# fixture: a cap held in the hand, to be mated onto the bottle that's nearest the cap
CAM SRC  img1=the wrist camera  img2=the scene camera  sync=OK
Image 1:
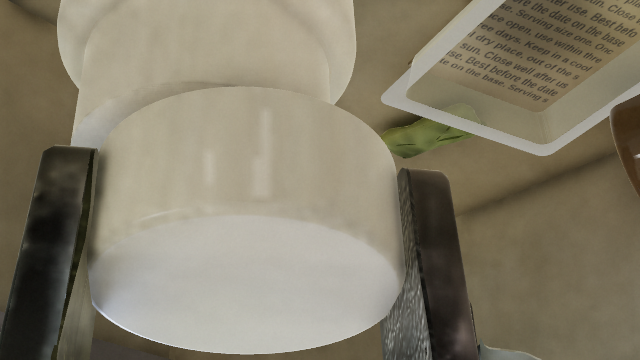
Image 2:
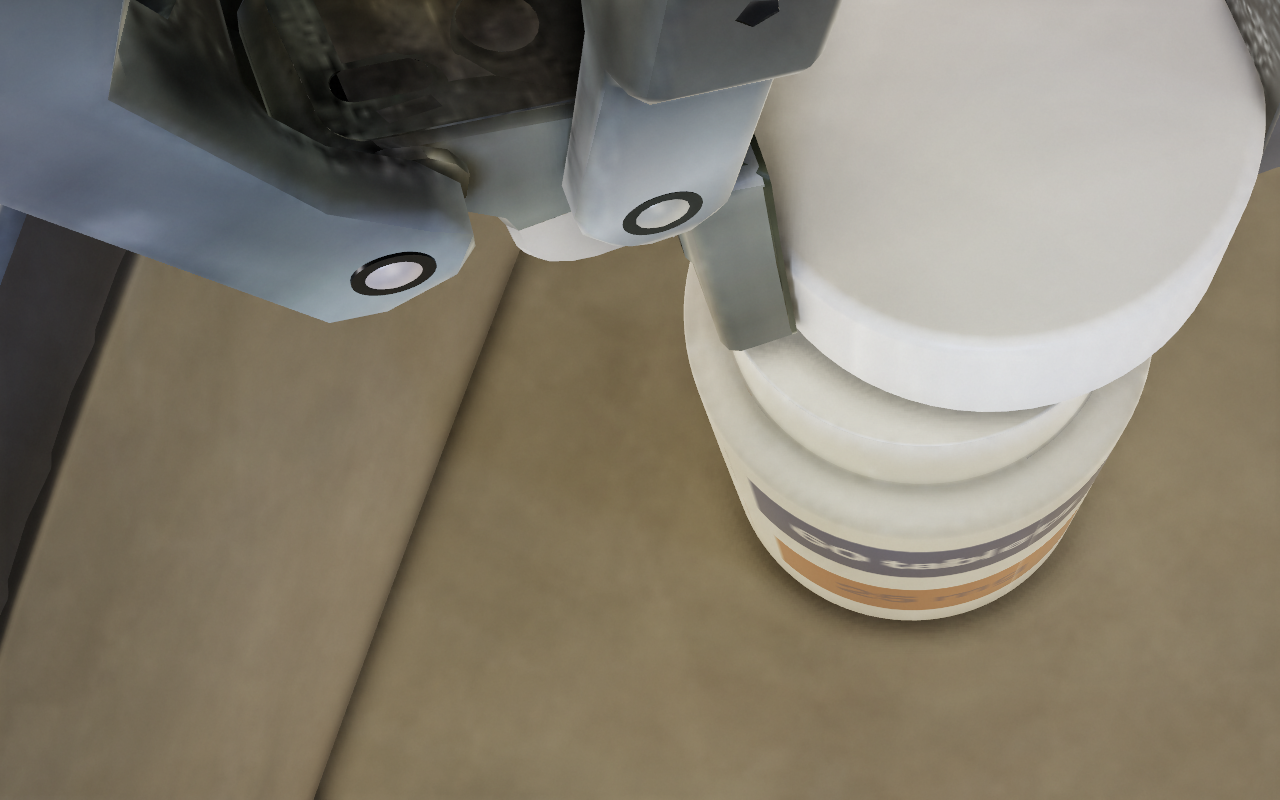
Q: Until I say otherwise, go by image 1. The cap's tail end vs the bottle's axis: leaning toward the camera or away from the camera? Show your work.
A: If it were straight, the cap would be seen about 58° from end-on
It's seen about 57° from end-on
Its tail end leans 58 - 57 = 1° toward the camera, so its leading end points away from the camera
Answer: Toward
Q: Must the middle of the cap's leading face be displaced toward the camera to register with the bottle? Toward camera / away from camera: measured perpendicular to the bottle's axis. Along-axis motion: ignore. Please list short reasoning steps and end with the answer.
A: Image 1: leading end at (249, 184), bottle at (205, 166)
Image 2: leading end at (981, 181), bottle at (921, 240)
Let g be the gap along the axis, d the offset away from image 1's camera, and s the offset to the right in image 1
s ≈ 6.8 mm
In image 1 it looks 2.4 mm out along the axis: 0.84 g + 0.54 d - 0.02 s = 2.4
In image 2 it looks 5.9 mm out along the axis: 0.34 g - 0.85 d + 0.4 s = 5.9
Solving: g = 4.3 mm, d = -2.0 mm
Answer: No
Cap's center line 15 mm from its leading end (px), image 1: (247, 272)
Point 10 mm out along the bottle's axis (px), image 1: (202, 222)
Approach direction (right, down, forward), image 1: [-0.04, -0.85, 0.53]
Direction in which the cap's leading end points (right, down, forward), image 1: [-0.03, -0.83, 0.56]
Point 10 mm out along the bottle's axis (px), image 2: (923, 204)
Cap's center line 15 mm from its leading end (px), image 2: (987, 113)
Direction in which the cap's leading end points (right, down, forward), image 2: [0.15, 0.28, 0.95]
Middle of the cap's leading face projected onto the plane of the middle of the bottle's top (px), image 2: (979, 197)
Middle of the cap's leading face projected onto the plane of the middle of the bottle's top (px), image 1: (249, 161)
